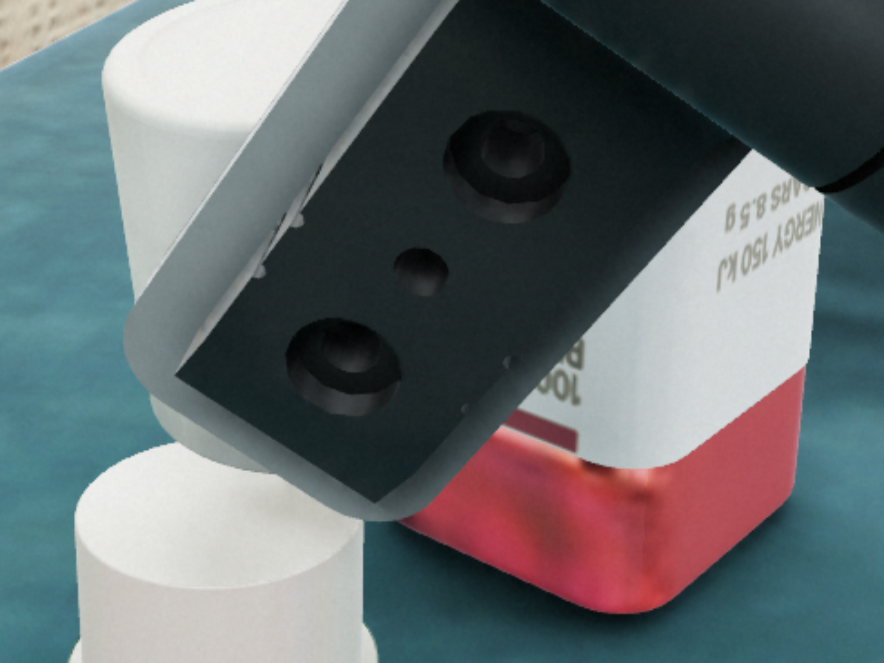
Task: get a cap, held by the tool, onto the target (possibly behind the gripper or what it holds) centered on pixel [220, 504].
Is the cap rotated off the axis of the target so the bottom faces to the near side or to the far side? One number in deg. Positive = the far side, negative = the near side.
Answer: 6
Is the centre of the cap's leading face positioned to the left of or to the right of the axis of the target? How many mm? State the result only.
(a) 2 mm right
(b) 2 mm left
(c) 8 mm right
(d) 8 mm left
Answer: c
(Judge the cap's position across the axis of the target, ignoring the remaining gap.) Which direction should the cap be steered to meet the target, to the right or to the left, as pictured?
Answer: It should be steered to the left.
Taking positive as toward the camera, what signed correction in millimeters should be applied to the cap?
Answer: -3 mm
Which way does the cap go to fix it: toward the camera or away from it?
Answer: Away from the camera, 3 mm.
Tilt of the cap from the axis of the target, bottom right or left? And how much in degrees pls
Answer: Right, 5 degrees
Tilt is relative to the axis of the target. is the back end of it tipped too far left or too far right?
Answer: left
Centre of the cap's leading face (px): (322, 372)
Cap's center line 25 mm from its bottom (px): (292, 58)
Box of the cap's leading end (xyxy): [149, 285, 493, 477]
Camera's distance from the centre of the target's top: 13.6 cm
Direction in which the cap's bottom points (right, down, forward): [0.05, 0.89, 0.45]
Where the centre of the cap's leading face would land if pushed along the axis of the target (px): (323, 519)
